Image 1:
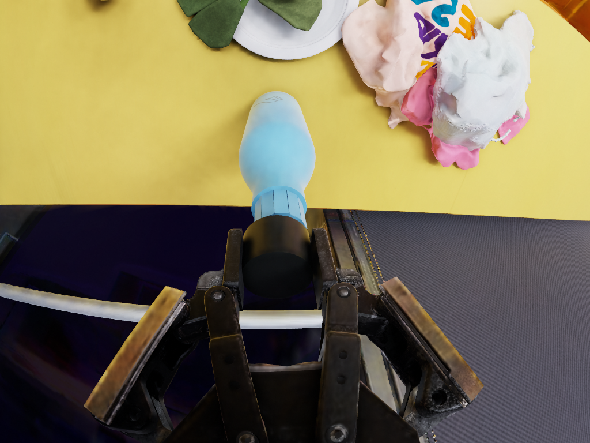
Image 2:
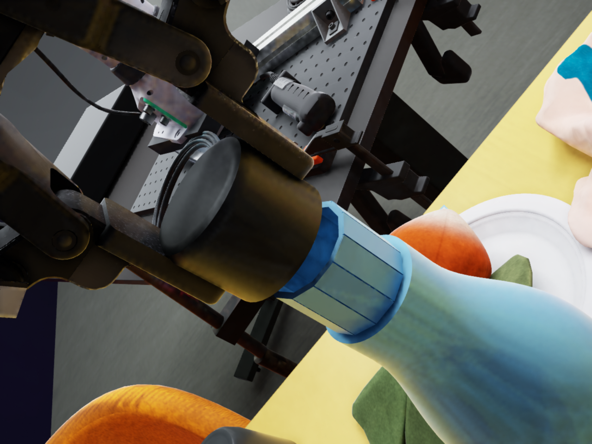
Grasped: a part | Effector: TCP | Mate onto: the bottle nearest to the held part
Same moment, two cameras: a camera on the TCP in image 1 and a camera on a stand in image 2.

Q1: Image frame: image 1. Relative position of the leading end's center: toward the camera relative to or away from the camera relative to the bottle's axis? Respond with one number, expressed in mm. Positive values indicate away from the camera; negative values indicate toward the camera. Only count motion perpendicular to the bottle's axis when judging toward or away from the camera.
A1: -1.9
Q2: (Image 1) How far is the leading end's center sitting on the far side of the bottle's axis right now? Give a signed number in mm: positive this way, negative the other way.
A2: -1.9
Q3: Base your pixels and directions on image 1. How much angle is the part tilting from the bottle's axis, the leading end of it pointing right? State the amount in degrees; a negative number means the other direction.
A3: 0
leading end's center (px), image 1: (276, 241)
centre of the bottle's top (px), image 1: (280, 234)
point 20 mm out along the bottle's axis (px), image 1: (282, 259)
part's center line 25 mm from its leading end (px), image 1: (277, 275)
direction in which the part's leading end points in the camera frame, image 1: [-0.08, -0.62, 0.78]
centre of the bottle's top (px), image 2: (303, 248)
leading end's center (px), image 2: (276, 241)
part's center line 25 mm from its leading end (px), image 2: (205, 197)
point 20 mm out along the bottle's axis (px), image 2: (250, 214)
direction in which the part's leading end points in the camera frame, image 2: [0.73, 0.48, 0.49]
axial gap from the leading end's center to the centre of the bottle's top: 7.6 mm
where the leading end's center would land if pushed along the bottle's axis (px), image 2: (295, 253)
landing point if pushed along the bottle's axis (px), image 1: (275, 232)
